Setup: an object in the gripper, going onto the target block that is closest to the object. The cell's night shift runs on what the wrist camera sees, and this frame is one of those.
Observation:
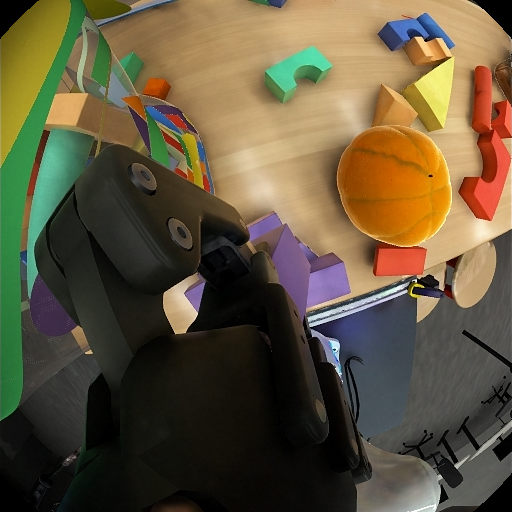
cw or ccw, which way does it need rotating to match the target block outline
cw
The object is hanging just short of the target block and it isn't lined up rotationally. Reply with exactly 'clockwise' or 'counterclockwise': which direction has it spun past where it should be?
counterclockwise
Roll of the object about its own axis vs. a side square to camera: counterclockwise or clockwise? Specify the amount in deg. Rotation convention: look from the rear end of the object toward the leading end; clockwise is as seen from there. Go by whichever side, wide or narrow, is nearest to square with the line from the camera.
33° clockwise
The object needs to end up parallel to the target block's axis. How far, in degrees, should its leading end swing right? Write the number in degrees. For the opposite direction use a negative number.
-14
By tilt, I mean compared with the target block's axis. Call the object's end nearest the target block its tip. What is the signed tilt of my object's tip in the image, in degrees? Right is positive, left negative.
14°
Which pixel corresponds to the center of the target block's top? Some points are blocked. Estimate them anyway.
(254,243)
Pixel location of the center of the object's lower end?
(255,264)
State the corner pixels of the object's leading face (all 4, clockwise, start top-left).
(206,263), (286,222), (311,265), (231,297)
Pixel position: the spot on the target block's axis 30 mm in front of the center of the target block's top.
(253,250)
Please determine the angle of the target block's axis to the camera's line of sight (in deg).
12
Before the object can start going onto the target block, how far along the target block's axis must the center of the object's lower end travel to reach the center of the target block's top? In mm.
Hard to tell from nearly end-on: about 62 to 88 mm. A side view would help.
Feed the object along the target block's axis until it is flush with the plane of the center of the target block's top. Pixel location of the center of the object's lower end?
(256,242)
